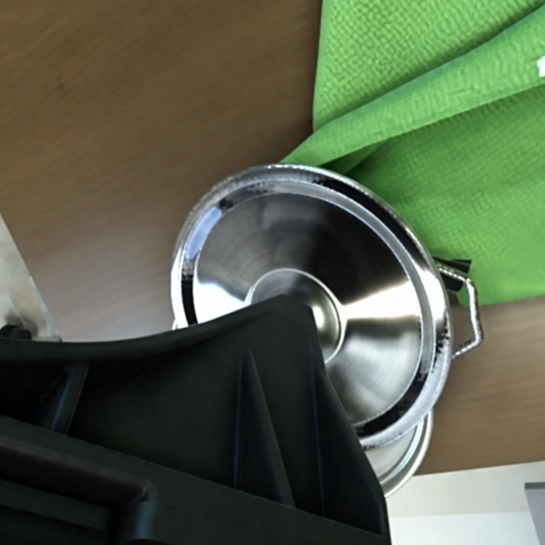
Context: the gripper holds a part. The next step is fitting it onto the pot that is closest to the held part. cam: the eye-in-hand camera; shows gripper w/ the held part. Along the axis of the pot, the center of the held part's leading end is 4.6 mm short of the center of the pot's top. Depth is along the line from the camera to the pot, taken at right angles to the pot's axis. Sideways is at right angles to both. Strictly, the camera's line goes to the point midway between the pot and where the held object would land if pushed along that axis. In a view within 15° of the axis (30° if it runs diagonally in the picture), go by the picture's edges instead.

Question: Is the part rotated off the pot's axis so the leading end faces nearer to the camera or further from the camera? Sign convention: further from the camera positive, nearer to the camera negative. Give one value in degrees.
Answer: -3.3

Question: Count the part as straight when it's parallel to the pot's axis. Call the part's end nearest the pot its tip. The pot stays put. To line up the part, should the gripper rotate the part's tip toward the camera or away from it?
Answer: Rotate the tip 3.3° away from the camera.

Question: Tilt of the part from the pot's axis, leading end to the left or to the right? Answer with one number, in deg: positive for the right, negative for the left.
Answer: 2.1

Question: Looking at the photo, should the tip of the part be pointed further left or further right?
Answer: It should be pointed further left.

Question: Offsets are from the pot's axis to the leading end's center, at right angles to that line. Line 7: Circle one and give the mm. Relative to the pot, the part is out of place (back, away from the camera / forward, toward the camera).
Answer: Forward, toward the camera, 28.1 mm

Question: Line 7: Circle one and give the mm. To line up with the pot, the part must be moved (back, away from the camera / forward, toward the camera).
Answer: Back, away from the camera, 28.1 mm
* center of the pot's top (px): (289, 389)
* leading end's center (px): (298, 315)
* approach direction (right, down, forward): [0.38, -0.28, 0.88]
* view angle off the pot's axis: 38.8°
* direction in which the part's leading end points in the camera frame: [0.44, -0.30, 0.85]
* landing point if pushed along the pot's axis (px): (303, 310)
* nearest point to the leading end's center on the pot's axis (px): (283, 396)
